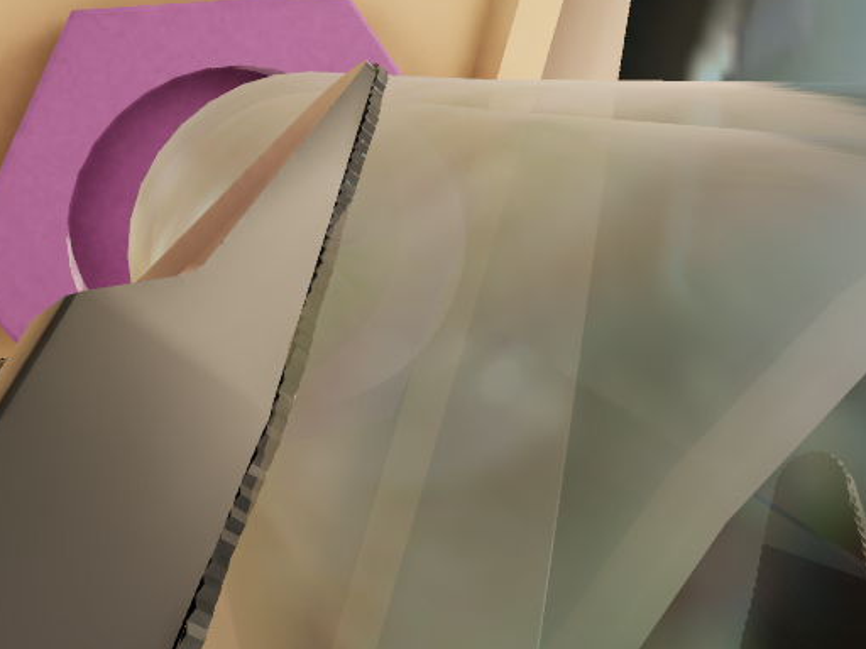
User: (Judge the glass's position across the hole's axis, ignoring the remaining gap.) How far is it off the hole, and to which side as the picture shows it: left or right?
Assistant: 6.8 mm to the right

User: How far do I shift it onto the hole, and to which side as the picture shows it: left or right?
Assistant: 6.8 mm to the left

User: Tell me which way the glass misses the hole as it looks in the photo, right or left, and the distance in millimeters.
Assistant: Right, 6.8 millimeters

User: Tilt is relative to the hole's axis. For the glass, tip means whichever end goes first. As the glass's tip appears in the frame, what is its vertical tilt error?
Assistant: Tip tilted up

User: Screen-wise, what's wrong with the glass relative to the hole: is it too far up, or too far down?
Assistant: It's too far up on the screen.

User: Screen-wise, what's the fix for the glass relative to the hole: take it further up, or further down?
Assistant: Take it further down on the screen.
